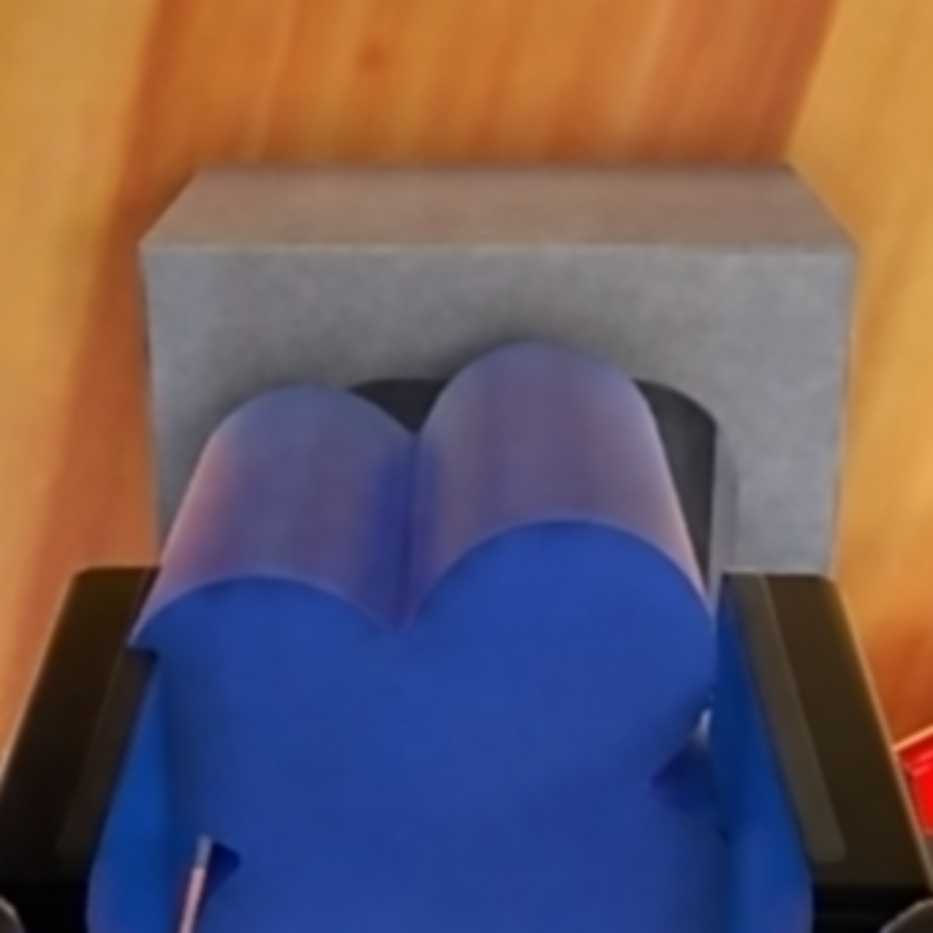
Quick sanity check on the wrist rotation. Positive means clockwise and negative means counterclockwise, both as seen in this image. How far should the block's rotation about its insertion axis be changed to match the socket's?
11°
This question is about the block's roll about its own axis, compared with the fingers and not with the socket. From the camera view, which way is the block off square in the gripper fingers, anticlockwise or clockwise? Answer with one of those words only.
anticlockwise
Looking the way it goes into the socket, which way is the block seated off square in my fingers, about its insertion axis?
Counterclockwise
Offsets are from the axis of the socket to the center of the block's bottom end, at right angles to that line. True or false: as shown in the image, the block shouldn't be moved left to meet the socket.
True
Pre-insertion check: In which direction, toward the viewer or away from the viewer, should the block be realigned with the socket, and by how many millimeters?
Away from the viewer, 3 mm
